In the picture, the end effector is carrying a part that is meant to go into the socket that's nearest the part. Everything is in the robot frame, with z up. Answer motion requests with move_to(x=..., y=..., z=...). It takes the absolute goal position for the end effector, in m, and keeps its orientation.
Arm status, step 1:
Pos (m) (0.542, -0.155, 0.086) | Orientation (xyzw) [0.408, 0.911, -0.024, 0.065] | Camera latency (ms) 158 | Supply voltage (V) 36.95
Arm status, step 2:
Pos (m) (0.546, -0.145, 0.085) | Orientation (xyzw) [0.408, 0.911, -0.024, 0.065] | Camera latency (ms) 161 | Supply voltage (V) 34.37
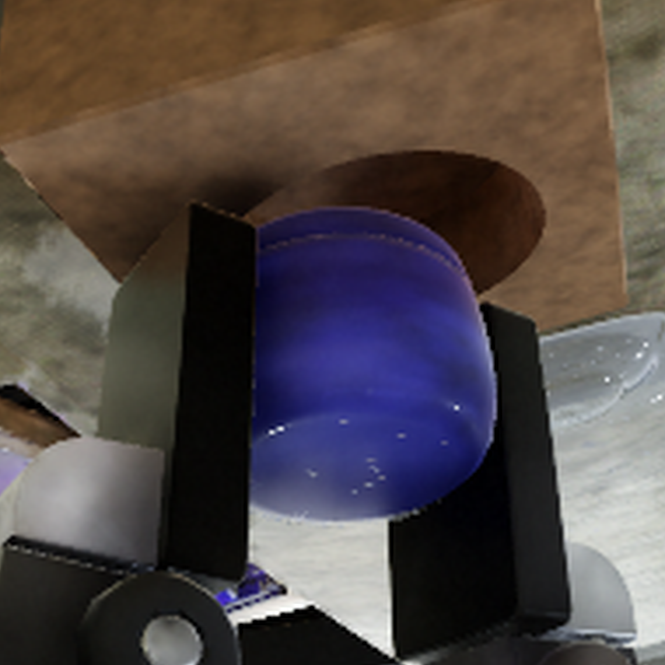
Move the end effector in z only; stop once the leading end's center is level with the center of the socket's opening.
move_to(x=0.546, y=-0.145, z=0.081)
